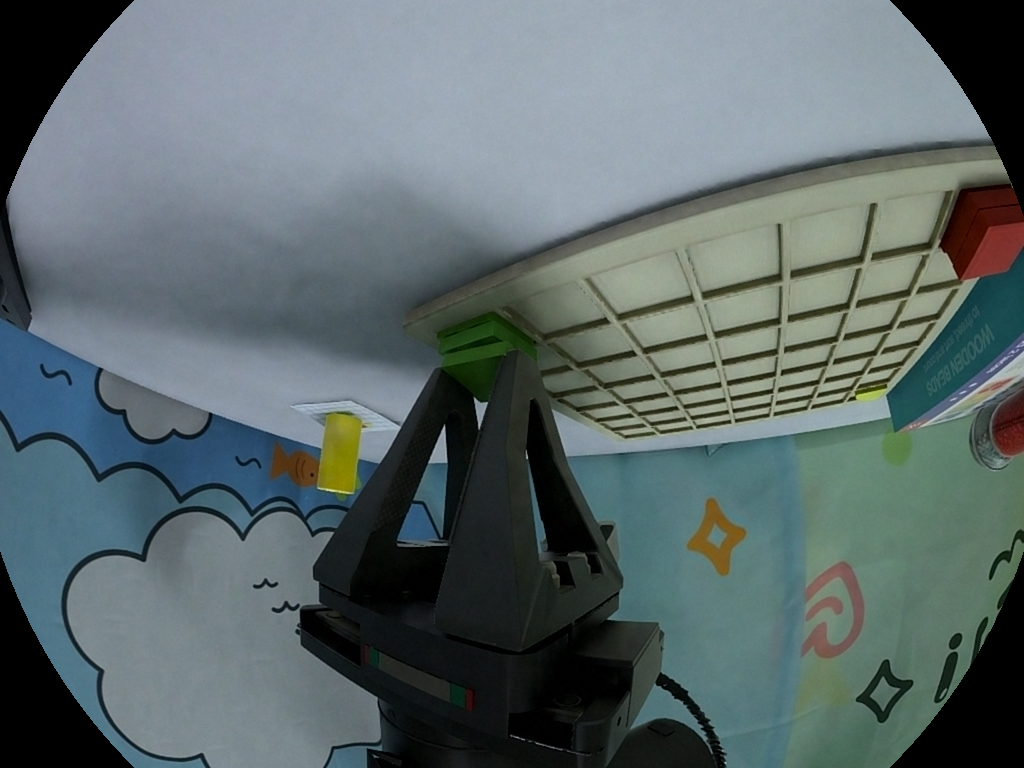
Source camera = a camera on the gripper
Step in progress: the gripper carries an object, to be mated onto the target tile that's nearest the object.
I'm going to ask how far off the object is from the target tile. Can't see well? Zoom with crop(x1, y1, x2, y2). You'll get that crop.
crop(430, 250, 600, 420)
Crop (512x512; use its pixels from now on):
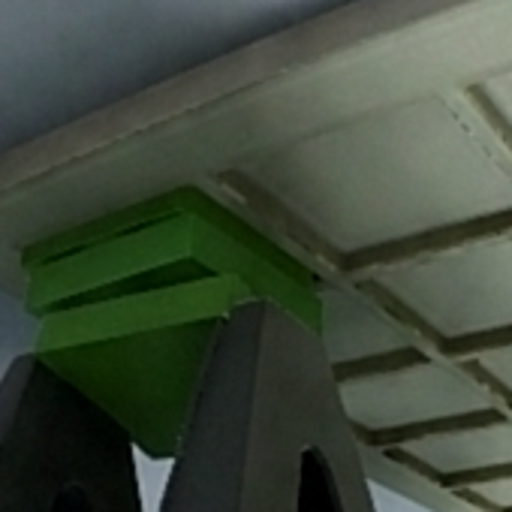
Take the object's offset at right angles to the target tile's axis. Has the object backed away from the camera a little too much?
No
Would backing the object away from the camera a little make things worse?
No
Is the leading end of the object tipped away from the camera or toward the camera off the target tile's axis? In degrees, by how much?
9 deg away
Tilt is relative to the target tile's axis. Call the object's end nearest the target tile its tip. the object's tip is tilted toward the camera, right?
no
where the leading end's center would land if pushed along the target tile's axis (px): (195, 322)
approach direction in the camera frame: [0.04, -0.94, 0.35]
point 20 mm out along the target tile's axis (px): (161, 492)
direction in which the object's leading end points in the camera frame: [0.15, -0.85, 0.50]
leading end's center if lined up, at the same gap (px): (171, 360)
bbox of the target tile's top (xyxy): [20, 254, 325, 382]
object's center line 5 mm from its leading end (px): (185, 394)
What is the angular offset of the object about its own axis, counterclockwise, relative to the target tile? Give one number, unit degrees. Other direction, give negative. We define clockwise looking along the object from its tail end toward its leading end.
-7
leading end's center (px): (193, 356)
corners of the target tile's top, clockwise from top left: (20, 311), (189, 254), (325, 341), (162, 382)
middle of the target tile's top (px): (173, 326)
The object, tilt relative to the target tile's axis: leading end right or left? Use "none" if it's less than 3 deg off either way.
right
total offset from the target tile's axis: 3 mm
